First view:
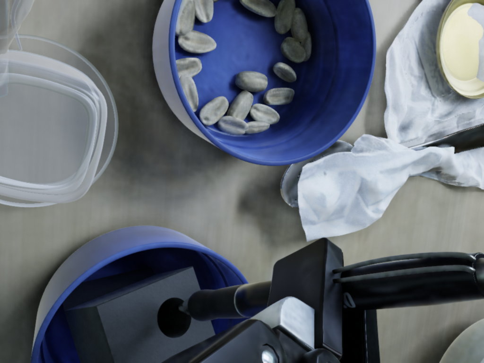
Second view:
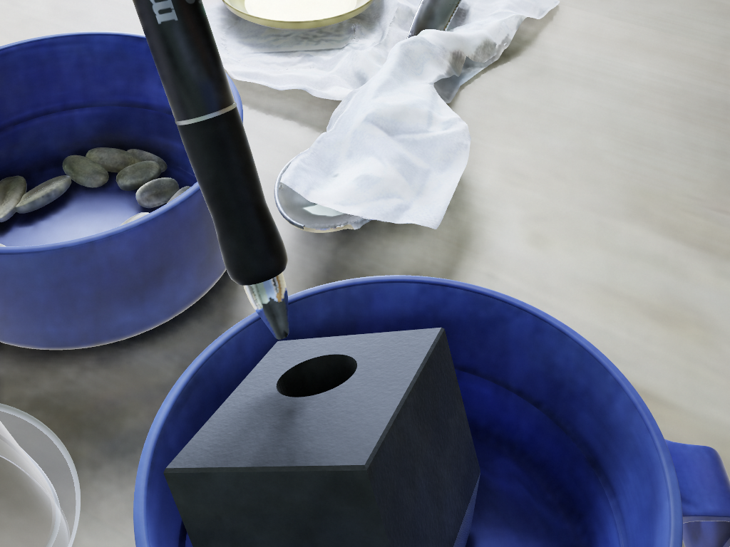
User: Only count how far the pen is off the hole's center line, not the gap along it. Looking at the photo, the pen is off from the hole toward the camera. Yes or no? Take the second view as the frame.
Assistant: No
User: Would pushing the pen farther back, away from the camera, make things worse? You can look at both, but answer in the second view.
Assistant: Yes
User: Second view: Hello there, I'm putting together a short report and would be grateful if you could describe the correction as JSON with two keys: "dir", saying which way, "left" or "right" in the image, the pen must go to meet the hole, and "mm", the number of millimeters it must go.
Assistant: {"dir": "right", "mm": 4}
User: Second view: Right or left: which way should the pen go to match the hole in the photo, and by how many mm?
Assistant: Right, 4 mm
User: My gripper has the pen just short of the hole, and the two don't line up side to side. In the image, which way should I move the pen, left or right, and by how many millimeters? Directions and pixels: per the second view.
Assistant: Right, 4 mm
